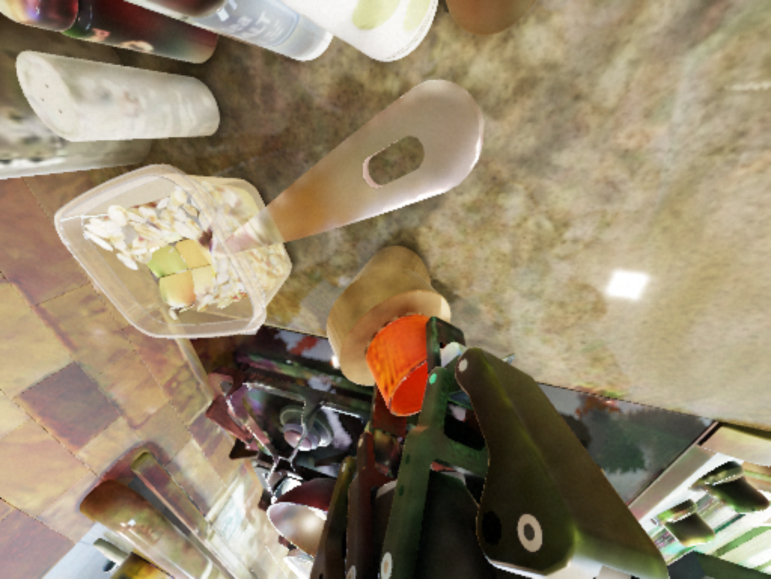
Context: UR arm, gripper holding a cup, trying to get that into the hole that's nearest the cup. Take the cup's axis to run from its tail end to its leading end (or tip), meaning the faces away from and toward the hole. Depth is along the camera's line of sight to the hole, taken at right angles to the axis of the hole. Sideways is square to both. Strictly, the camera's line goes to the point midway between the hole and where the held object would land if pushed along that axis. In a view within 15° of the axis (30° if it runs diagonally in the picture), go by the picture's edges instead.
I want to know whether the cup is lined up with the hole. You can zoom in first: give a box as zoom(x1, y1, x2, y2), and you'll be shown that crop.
zoom(280, 270, 450, 440)
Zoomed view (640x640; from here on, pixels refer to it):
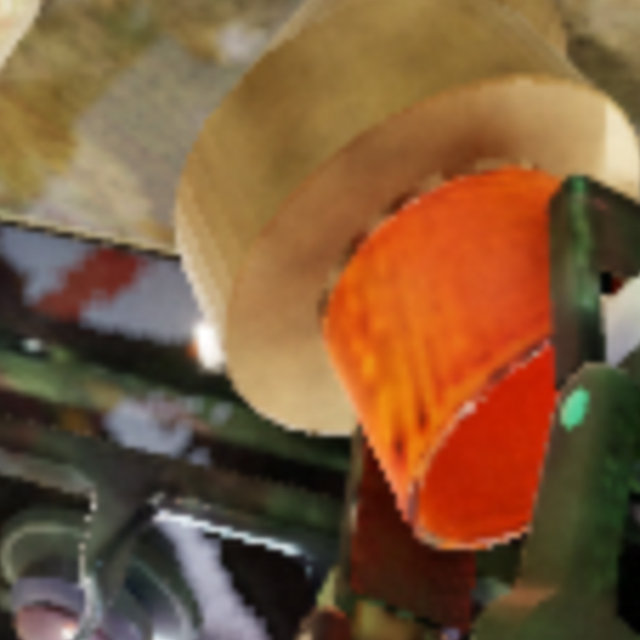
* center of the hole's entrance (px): (449, 273)
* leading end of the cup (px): (452, 274)
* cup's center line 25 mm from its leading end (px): (531, 385)
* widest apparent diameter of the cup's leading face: 289 px
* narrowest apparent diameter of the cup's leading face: 162 px
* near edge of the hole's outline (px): (397, 197)
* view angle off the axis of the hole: 55.0°
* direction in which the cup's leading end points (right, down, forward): [-0.45, -0.55, 0.70]
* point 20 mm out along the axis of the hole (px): (505, 353)
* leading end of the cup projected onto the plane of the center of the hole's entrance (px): (434, 248)
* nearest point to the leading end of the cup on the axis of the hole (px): (467, 298)
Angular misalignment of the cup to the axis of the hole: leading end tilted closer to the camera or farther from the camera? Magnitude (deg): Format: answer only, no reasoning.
closer, 1.4°
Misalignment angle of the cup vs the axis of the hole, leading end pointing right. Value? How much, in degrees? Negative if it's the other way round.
-0.5
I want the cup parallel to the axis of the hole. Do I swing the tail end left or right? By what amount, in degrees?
left, 0.5°
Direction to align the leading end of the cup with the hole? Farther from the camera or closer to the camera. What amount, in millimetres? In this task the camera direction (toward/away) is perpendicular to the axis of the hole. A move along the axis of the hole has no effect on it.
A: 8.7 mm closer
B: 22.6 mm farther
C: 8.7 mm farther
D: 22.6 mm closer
C
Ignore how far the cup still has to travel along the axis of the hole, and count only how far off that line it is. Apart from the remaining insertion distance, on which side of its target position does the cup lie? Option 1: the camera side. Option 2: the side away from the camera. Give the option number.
1
